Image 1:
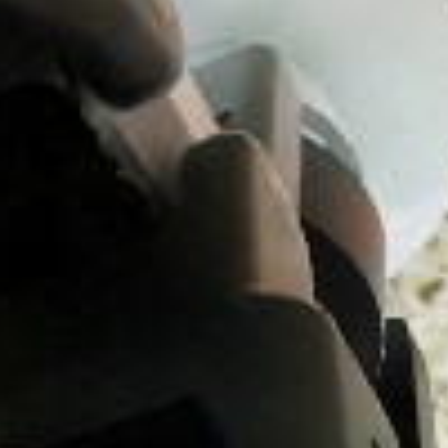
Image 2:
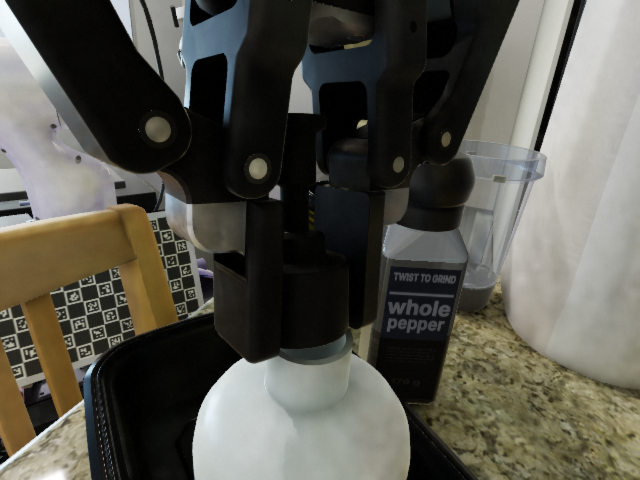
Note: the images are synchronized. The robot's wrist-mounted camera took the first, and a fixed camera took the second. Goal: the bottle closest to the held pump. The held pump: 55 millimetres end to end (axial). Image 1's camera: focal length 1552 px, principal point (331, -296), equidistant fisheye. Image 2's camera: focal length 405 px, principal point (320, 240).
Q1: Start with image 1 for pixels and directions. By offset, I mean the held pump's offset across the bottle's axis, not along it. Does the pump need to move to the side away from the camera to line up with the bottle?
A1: No
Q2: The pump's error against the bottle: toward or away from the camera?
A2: Away
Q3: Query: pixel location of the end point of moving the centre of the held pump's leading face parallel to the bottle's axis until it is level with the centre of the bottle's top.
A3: (242, 237)
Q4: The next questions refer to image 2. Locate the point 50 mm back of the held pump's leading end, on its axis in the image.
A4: (294, 137)
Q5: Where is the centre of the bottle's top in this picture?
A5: (309, 335)
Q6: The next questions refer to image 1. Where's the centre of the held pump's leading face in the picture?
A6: (245, 249)
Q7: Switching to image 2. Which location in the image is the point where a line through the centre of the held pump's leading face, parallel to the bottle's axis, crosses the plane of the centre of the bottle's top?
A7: (297, 335)
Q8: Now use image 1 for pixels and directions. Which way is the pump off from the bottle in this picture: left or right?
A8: left
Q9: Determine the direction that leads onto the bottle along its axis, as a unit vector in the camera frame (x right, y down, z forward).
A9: [-0.16, -0.08, 0.98]
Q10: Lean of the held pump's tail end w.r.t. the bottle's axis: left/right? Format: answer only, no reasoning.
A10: Left
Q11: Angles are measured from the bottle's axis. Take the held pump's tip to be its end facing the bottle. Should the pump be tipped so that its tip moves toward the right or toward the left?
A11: Its tip should move toward the left.
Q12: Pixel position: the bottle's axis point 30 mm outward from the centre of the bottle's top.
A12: (285, 344)
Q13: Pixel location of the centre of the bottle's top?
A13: (245, 204)
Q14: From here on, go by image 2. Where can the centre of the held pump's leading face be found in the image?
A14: (297, 326)
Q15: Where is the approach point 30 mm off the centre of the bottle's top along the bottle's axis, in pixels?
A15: (316, 235)
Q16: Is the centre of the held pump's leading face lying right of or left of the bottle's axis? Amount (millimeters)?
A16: Left, 3.6 mm
